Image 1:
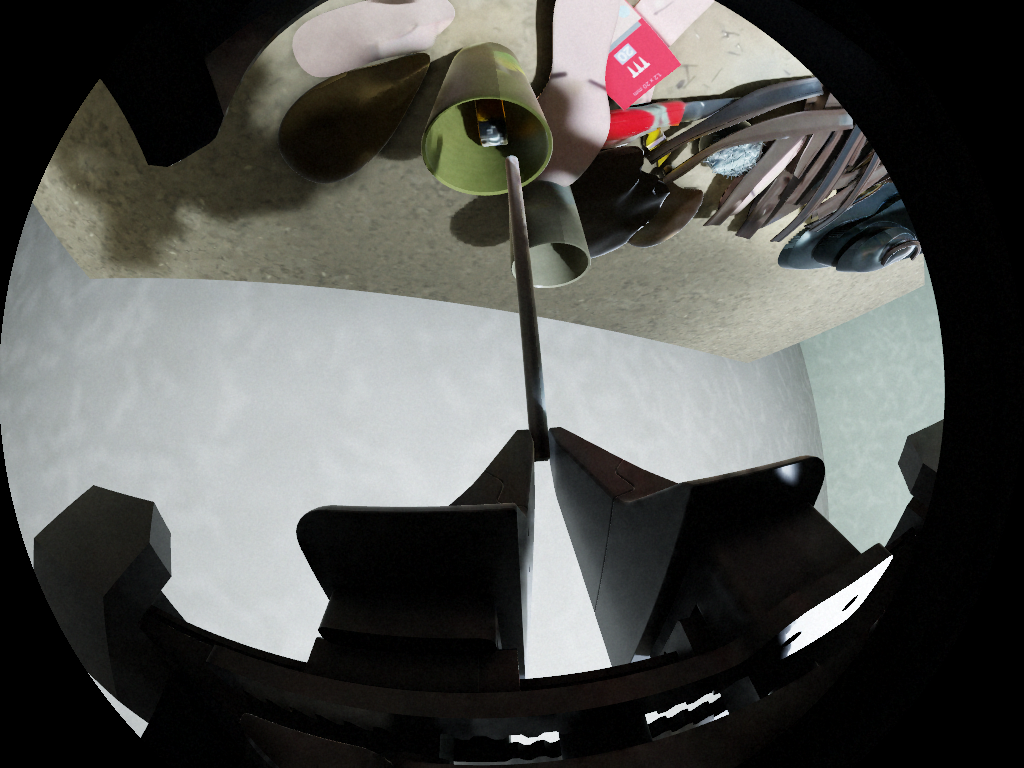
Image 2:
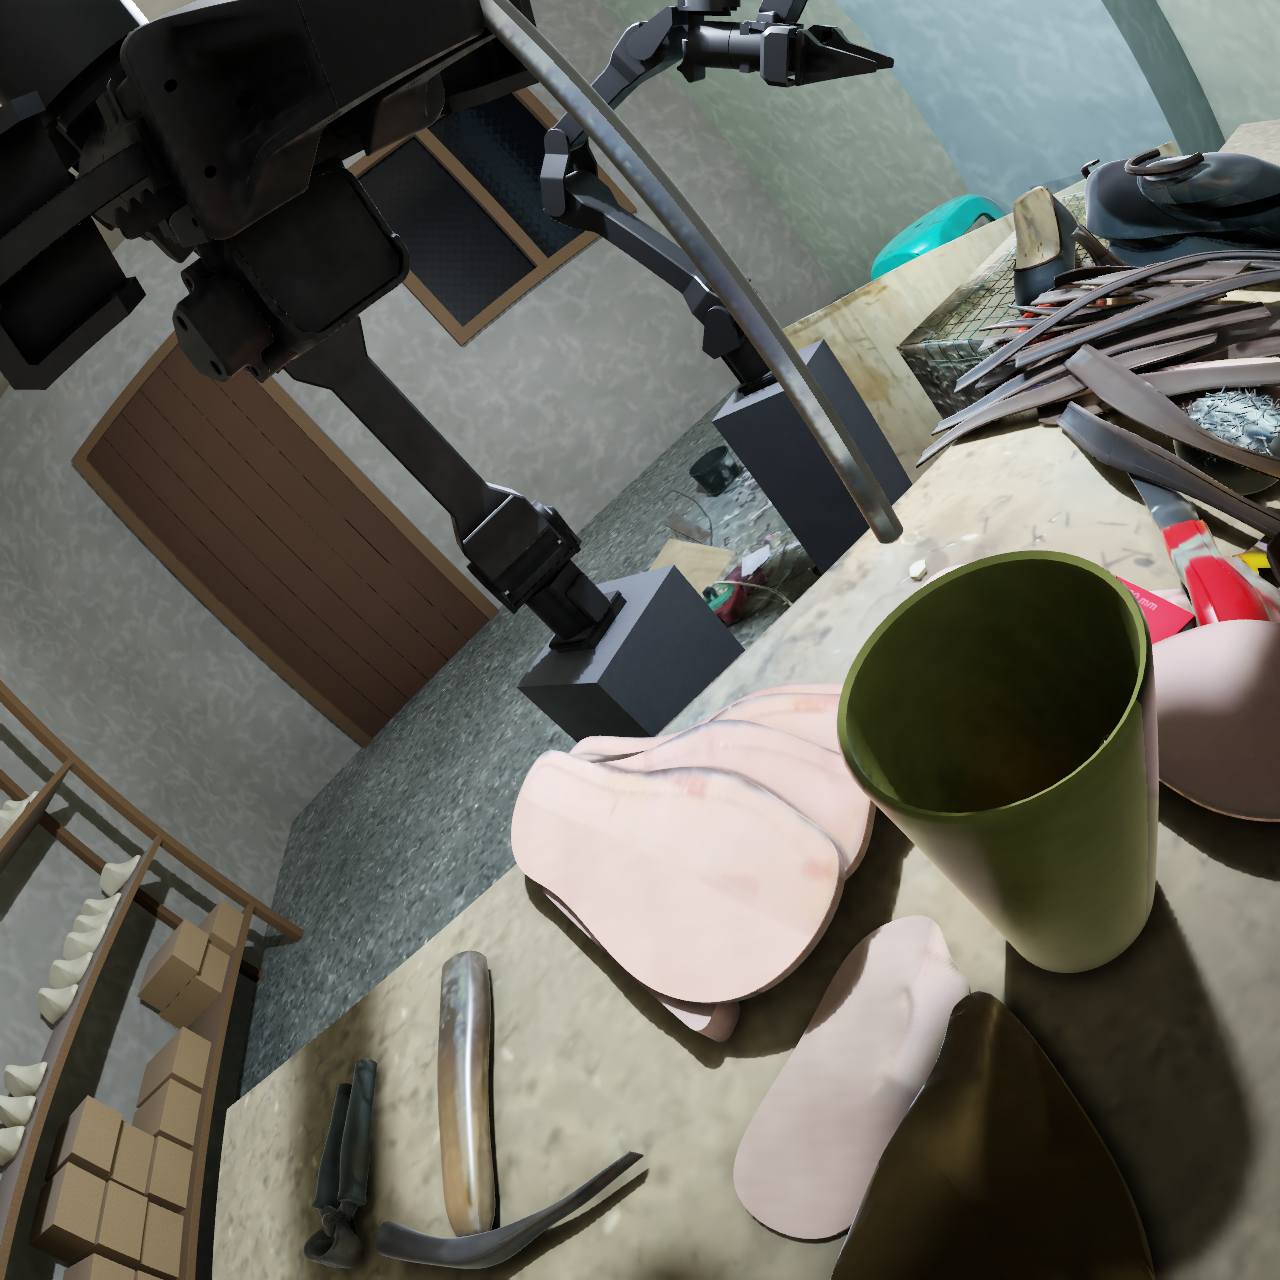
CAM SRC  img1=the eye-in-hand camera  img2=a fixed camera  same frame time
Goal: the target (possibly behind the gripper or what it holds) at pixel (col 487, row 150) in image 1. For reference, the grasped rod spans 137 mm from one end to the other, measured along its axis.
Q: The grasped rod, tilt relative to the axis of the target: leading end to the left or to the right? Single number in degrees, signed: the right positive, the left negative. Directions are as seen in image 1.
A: 0

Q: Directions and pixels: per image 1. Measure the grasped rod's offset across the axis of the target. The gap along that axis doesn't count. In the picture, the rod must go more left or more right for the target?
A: More left

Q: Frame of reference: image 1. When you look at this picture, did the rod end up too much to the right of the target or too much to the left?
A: right

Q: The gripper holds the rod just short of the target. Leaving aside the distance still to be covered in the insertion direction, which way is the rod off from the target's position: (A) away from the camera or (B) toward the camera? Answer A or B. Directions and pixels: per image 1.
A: B

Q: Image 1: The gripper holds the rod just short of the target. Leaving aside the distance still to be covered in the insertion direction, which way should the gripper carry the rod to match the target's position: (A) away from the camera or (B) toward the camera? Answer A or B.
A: A

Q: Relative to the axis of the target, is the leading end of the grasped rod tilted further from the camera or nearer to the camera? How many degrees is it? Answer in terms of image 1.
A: nearer, 1°
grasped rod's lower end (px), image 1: [511, 159]
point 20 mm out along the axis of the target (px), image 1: [487, 171]
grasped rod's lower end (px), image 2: [892, 537]
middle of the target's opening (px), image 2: [984, 667]
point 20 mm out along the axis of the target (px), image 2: [951, 601]
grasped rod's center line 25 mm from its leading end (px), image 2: [836, 442]
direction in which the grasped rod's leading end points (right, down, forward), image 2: [0.60, 0.67, 0.44]
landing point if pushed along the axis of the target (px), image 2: [943, 628]
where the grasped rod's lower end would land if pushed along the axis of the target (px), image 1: [508, 129]

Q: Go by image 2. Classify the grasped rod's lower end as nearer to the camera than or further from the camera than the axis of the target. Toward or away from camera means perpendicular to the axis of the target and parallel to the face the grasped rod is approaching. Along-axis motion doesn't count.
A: further

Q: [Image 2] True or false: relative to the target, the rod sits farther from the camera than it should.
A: True
